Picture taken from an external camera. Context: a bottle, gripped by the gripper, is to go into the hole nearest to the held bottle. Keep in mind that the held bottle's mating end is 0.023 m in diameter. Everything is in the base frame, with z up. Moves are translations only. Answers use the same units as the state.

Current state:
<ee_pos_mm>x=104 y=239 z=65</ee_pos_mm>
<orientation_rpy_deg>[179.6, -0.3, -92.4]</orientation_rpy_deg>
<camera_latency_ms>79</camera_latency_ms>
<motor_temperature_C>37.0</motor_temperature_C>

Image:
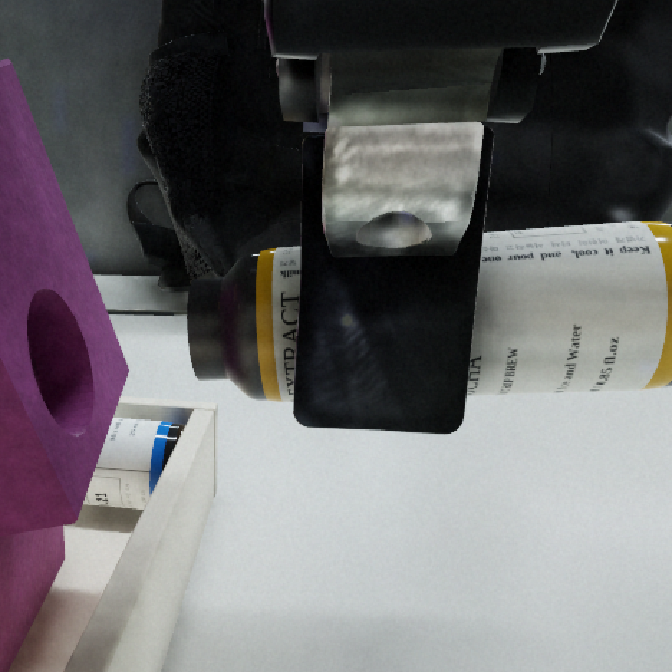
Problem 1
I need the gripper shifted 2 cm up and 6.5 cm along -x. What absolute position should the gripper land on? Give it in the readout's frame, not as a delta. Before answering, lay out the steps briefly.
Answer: Now at x=104 y=239 z=65
Move by x=-65 y=0 z=20
x: 104 - 65 = 39
y: 239 + 0 = 239
z: 65 + 20 = 85
Answer: x=39 y=239 z=85

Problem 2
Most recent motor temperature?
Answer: 37.0 C
